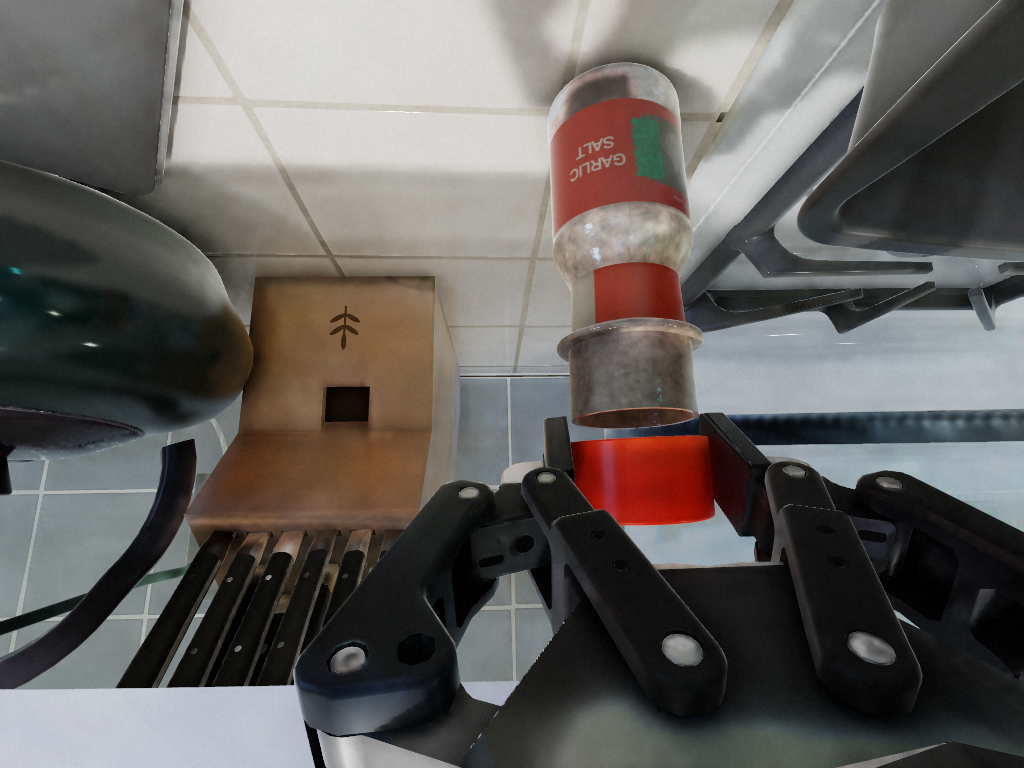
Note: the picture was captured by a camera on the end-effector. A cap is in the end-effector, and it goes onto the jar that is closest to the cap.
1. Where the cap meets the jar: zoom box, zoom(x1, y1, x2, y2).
zoom(560, 380, 780, 600)
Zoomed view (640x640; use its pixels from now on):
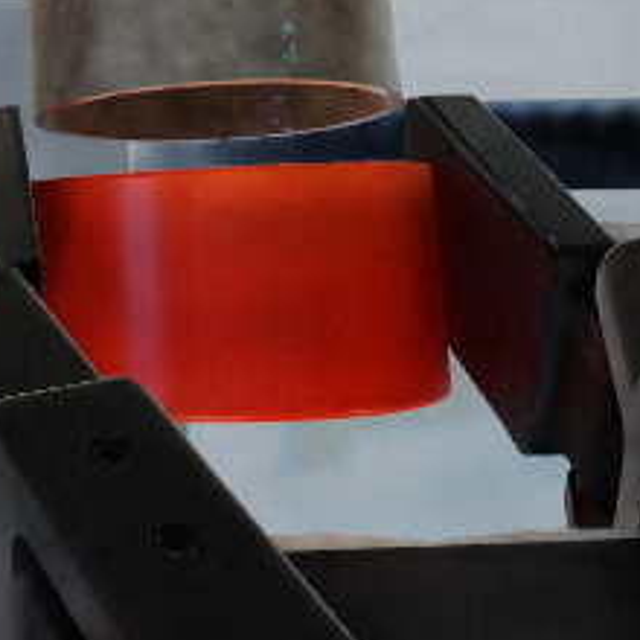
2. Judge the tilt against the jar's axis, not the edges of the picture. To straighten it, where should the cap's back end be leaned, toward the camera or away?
It should be leaned toward the camera.
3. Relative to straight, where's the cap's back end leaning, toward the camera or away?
It's leaning away from the camera.
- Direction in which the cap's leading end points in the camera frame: [-0.04, -0.99, 0.15]
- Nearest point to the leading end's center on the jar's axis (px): (218, 167)
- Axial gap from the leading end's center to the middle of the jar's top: 6 mm
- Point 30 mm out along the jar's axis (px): (236, 411)
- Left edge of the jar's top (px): (33, 124)
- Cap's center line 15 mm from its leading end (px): (229, 316)
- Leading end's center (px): (218, 174)
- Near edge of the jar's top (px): (212, 81)
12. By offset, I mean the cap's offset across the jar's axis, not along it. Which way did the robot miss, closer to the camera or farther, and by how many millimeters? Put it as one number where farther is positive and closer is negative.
+6 mm
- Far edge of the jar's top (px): (216, 141)
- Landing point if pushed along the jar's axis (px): (215, 123)
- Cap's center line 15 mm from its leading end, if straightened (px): (229, 316)
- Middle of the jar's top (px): (214, 114)
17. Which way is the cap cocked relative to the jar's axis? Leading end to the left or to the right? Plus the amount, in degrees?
0.1 degrees left
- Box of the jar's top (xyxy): [33, 79, 403, 142]
